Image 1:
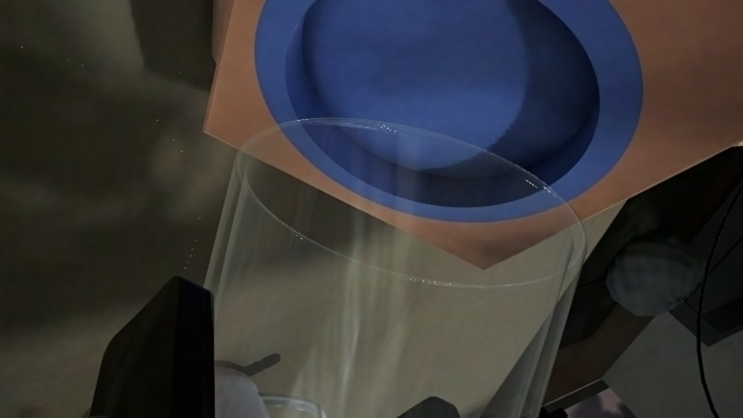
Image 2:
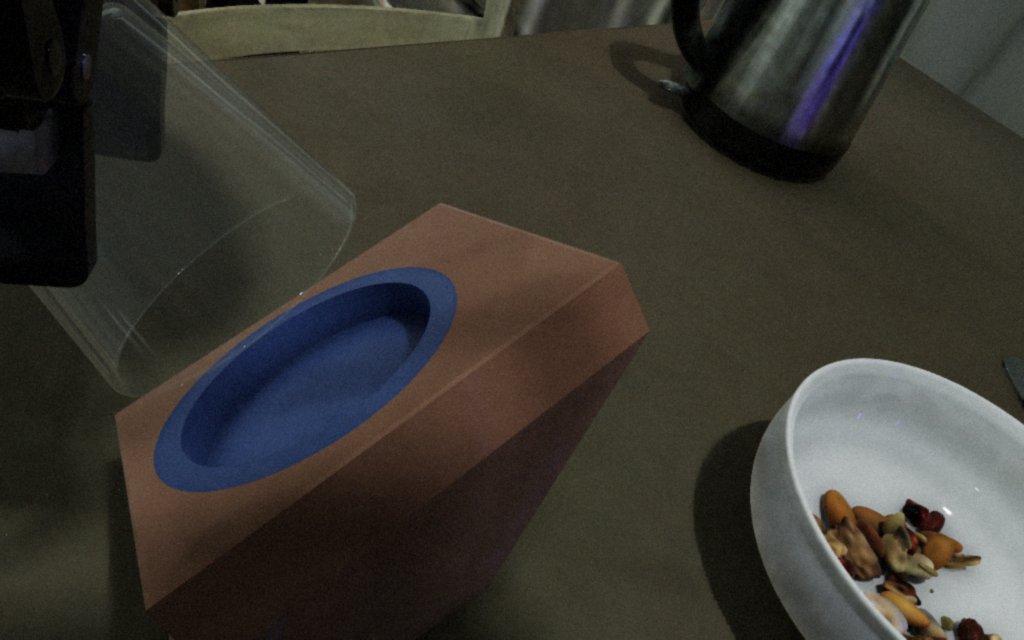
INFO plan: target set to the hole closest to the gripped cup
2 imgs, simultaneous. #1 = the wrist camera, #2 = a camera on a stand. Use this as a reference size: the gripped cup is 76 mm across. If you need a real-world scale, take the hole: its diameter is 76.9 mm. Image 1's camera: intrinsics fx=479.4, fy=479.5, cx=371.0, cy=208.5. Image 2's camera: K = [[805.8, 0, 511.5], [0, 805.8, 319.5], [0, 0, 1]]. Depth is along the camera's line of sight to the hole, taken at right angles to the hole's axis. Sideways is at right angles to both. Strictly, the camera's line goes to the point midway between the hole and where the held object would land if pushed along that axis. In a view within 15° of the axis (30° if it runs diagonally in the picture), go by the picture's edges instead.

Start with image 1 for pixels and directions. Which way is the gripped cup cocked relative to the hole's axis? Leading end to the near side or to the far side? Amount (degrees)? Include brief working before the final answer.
Leading end at (401, 223)
30 mm back along its center line: (365, 358)
If it were straight, that would be at (363, 352)
The difference has a component of 6.3 px to the far side
At about 1.45 px/mm, that's 6.3 / 1.45 = 4.3 mm
Its tail end leans asin(4.3 / 30) = 8° that way, so its leading end points to the near side
So: near side, 8°

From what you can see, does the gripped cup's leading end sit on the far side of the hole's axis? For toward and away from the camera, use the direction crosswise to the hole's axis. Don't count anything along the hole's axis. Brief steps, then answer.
Image 1: leading end at (401, 223), hole at (430, 115)
Image 2: leading end at (234, 283), hole at (305, 364)
Let g be the gap along the axis, d the offset away from image 1's camera, and s the offset to the right in image 1
s ≈ 0.6 mm
In image 1 it looks 24.2 mm out along the axis: 0.71 g + 0.7 d = 24.2
In image 2 it looks 27.4 mm out along the axis: 0.92 g - 0.14 d - 0.37 s = 27.4
Solving: g = 30.6 mm, d = 3.6 mm
So: yes

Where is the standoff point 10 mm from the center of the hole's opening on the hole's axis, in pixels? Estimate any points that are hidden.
(421, 145)

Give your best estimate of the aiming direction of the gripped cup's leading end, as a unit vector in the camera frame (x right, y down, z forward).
[0.26, -0.88, 0.40]

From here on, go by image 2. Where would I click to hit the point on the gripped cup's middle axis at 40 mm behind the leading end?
(118, 158)

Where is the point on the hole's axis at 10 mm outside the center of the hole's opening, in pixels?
(286, 336)

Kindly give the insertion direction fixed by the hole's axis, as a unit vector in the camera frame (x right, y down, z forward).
[0.41, 0.79, 0.47]

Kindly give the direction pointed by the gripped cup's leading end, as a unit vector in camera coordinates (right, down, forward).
[0.48, 0.69, 0.55]

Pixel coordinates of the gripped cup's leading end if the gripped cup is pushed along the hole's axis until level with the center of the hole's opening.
(297, 373)

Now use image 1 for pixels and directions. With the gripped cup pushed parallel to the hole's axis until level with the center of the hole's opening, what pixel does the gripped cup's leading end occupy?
(429, 125)

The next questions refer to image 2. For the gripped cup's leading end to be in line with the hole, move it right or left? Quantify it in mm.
right, 3.0 mm

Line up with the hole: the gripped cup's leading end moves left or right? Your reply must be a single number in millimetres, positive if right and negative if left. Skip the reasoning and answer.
3.0

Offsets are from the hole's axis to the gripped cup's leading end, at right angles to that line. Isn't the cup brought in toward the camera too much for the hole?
Yes
